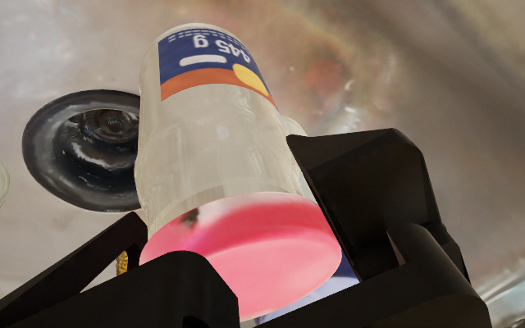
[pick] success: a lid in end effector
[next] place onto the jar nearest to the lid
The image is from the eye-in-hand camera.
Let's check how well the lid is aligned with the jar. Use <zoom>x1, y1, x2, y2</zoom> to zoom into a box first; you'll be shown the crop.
<zoom>50, 48, 330, 328</zoom>
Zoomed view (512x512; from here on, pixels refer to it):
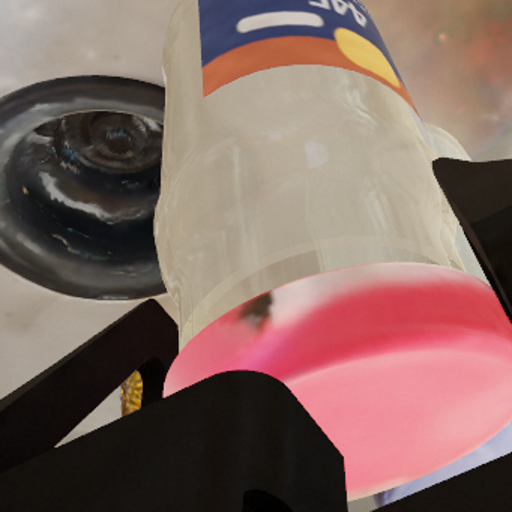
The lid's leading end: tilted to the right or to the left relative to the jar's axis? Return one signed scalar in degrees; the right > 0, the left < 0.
-1
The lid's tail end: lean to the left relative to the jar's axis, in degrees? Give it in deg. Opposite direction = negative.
-1
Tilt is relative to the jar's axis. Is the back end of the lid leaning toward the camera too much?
No
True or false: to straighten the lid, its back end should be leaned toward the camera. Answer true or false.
true
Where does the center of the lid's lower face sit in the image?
x=341, y=366
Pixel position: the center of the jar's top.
x=335, y=343
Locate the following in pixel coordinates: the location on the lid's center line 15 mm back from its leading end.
x=357, y=433
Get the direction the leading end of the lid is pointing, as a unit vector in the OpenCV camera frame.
[-0.25, -0.71, 0.65]
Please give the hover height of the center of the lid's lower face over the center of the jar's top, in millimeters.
6.1 mm
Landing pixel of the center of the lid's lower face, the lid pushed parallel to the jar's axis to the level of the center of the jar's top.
x=336, y=343
